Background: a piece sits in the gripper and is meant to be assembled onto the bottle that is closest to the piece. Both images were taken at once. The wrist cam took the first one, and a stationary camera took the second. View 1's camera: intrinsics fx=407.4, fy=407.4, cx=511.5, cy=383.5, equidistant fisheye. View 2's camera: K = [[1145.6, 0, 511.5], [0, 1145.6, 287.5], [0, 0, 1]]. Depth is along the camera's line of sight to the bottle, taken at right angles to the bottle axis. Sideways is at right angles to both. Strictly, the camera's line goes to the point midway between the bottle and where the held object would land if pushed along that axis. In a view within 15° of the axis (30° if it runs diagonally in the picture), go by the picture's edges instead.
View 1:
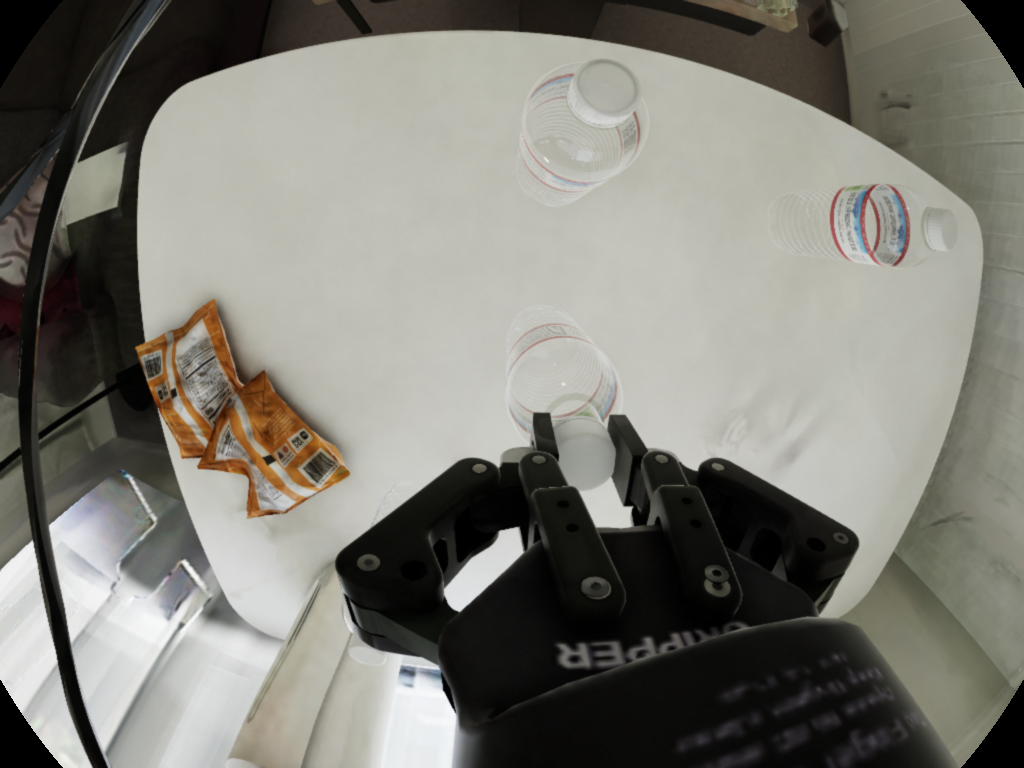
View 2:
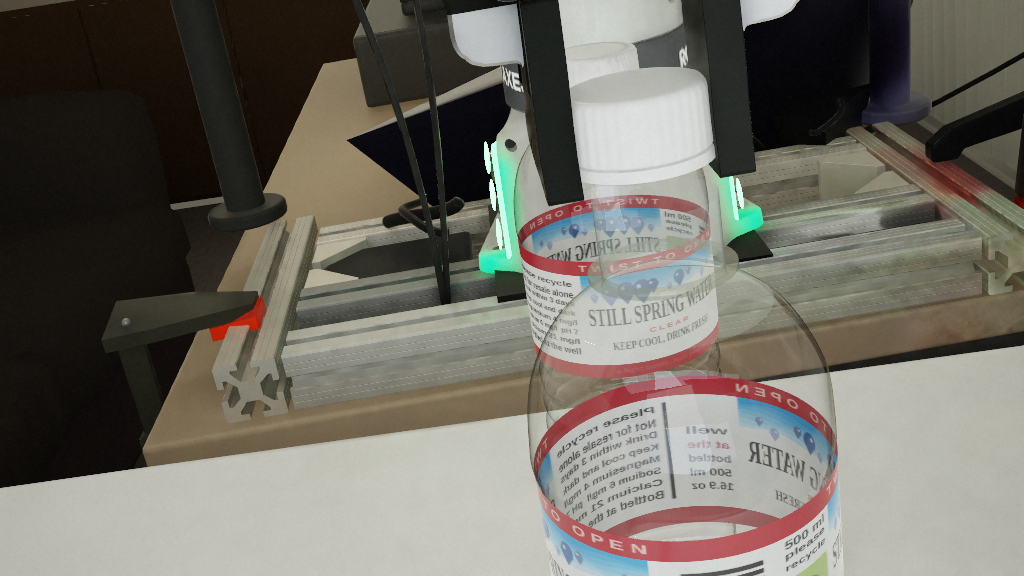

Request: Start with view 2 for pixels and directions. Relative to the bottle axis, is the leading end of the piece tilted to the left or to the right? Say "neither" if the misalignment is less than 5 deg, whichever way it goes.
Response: neither
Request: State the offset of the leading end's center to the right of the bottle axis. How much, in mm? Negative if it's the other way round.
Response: -1.8
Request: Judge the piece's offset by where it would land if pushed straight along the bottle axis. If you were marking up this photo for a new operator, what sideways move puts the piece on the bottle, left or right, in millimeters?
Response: Right, 1.8 mm
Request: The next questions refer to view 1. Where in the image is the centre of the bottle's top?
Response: (573, 424)
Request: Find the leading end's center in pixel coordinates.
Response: (577, 446)
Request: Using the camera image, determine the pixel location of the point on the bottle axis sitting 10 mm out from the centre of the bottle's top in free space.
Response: (577, 433)
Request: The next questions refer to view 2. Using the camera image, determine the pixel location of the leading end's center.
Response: (641, 160)
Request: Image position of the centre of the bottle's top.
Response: (661, 263)
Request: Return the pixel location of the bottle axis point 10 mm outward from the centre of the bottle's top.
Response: (656, 215)
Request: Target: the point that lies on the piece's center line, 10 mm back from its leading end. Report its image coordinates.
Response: (635, 109)
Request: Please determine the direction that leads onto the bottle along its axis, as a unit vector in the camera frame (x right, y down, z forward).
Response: [0.15, 0.92, 0.37]
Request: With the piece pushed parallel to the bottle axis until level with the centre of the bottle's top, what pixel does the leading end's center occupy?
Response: (652, 265)
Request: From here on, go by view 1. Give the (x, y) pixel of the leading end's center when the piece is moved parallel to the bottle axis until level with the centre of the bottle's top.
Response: (569, 424)
